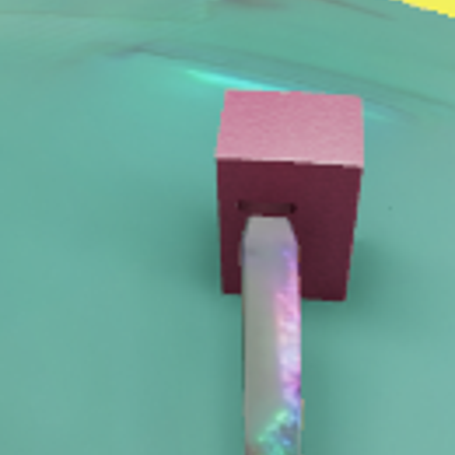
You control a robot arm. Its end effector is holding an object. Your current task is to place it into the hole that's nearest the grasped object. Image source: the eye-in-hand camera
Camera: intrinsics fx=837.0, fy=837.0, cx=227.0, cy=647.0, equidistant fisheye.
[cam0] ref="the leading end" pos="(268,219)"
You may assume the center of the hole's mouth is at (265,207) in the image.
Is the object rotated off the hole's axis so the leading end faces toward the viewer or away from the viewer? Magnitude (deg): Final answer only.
Toward, 4°
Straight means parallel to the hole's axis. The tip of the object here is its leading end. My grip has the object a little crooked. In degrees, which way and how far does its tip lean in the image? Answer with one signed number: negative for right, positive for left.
5°
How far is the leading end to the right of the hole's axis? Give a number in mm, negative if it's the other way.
0.9
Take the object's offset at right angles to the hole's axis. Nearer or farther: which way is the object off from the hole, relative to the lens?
Nearer
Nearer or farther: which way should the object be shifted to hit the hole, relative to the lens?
Farther
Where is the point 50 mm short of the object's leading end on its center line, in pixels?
(272,398)
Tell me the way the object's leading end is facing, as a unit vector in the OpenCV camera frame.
[0.01, -0.97, 0.24]
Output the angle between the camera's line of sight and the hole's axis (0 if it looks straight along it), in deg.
42°
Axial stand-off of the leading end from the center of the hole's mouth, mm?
6.7 mm
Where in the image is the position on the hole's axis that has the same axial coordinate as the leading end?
(264,225)
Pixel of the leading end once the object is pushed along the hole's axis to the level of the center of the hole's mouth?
(270,201)
